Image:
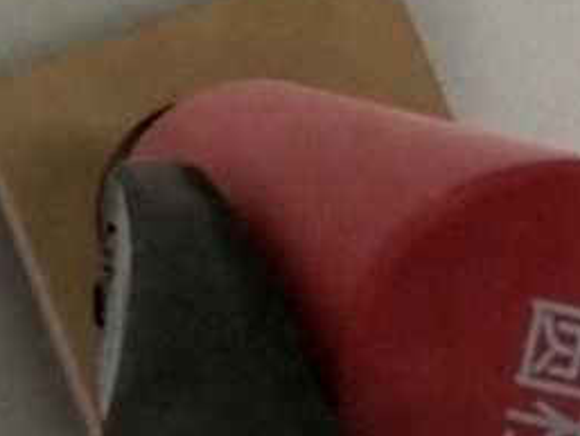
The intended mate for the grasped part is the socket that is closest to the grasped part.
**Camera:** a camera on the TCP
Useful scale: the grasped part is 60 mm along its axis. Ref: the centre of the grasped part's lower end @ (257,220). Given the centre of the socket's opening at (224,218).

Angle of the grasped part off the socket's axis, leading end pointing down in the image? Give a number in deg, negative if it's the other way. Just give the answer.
-7

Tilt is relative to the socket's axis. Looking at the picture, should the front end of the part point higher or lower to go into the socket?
lower

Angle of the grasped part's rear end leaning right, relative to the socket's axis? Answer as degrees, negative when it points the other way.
4

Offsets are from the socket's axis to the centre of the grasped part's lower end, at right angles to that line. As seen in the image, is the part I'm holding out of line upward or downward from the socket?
upward

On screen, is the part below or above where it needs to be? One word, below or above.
above

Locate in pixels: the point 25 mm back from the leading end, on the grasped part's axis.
(345,275)

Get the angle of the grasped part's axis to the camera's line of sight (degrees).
19 degrees

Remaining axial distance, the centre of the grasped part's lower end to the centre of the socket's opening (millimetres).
Unclear from nearly end-on: probably 11 to 31 mm. A side view would settle it.

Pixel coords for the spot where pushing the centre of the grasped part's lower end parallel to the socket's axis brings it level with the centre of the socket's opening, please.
(203,204)

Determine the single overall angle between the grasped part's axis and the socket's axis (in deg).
8 degrees
